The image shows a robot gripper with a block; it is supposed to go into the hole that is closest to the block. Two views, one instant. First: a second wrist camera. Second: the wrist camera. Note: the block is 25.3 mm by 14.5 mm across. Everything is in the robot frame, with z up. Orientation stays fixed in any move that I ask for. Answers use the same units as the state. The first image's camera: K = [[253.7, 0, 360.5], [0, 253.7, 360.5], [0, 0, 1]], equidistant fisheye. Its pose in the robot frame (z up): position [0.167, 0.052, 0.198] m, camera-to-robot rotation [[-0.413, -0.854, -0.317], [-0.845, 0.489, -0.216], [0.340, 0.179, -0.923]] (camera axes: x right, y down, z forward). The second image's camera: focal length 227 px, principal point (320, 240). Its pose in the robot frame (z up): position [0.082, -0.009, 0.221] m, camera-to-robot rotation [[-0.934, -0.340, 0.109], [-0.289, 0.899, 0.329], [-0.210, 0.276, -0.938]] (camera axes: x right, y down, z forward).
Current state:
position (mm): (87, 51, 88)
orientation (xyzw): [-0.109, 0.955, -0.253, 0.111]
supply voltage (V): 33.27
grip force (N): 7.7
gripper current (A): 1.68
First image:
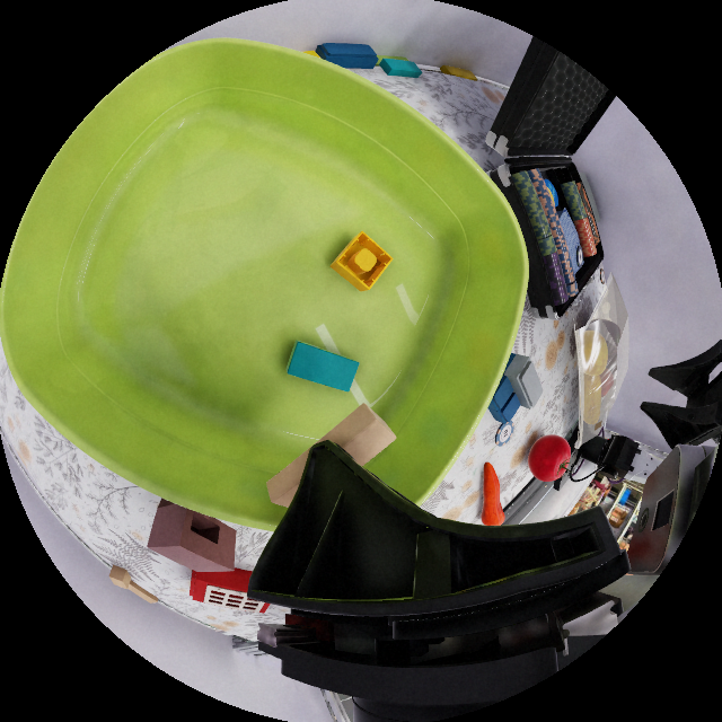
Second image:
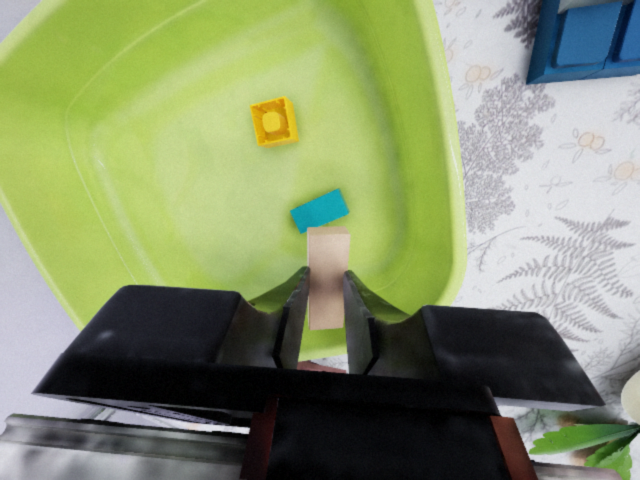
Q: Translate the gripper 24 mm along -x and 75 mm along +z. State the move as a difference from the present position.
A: (-24, 0, 75)
